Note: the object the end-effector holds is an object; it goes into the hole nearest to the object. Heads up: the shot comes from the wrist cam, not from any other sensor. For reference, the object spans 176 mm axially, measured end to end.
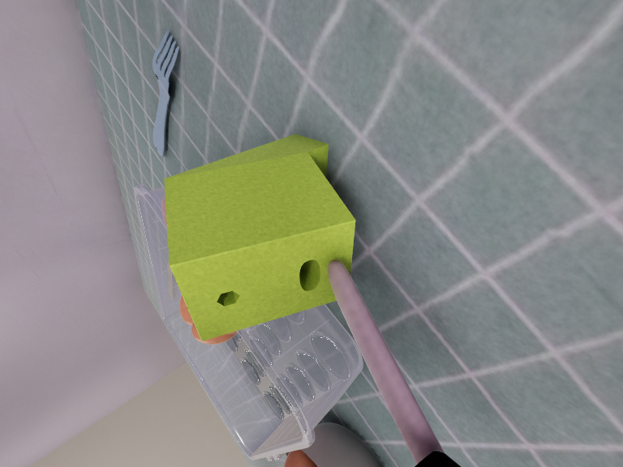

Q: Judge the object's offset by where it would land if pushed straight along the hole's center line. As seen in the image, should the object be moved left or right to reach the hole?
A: Left

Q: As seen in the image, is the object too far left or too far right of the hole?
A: Too far right

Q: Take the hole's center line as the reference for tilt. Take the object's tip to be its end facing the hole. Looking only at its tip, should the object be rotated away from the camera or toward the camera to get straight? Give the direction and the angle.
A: Toward the camera, 4°
